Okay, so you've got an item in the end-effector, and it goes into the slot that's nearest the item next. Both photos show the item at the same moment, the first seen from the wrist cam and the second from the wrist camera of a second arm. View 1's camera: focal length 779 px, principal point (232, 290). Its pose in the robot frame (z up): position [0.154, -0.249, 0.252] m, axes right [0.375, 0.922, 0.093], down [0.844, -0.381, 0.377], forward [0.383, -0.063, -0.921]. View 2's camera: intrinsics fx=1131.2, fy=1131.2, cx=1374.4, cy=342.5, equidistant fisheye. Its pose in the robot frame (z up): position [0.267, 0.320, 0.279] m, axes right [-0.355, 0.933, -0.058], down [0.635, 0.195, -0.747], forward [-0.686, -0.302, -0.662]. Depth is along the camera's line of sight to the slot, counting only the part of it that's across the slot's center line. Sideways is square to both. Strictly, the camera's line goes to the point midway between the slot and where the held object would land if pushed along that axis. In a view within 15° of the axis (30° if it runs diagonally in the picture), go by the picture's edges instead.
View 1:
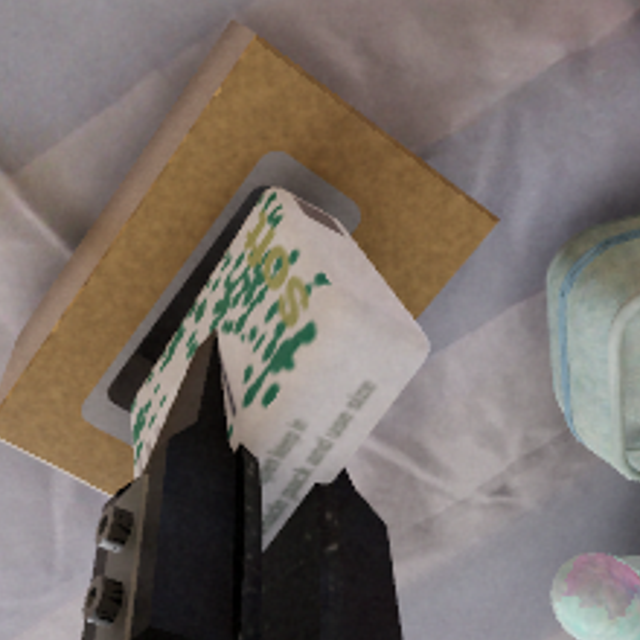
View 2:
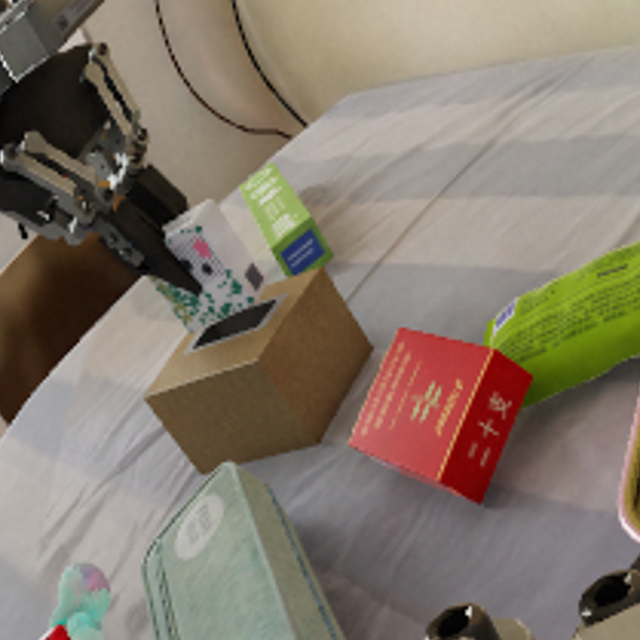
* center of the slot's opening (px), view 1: (216, 317)
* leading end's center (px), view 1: (230, 316)
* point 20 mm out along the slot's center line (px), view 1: (224, 360)
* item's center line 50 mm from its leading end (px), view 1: (281, 475)
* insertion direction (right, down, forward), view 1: [-0.09, -0.38, 0.92]
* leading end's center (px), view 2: (229, 308)
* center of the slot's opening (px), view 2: (233, 324)
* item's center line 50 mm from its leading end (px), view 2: (170, 227)
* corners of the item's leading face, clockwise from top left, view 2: (204, 311), (271, 279), (257, 304), (190, 336)
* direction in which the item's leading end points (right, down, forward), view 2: [0.06, 0.68, 0.73]
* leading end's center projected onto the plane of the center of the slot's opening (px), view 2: (238, 322)
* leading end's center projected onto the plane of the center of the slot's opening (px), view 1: (227, 300)
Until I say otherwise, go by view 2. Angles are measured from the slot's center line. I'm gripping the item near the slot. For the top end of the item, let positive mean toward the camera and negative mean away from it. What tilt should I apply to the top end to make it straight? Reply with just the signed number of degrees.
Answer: -2
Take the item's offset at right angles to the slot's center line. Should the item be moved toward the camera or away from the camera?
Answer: away from the camera
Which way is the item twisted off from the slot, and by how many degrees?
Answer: Counterclockwise, 5°
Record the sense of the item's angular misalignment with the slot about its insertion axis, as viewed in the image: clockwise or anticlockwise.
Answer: anticlockwise
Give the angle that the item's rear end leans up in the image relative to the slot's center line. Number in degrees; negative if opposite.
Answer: -5
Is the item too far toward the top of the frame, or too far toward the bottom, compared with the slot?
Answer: Too far toward the top
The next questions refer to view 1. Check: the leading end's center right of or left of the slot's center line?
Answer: right
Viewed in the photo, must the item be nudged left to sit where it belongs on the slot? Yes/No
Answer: Yes
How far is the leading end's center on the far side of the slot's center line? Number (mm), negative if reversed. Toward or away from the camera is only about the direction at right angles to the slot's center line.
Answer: -3.3
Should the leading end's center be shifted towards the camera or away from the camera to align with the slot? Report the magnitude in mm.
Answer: away, 3.3 mm
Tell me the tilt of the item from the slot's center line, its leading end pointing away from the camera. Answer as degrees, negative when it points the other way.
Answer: -5
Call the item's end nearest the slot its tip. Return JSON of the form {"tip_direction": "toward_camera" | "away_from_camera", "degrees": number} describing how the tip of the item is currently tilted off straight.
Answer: {"tip_direction": "toward_camera", "degrees": 5}
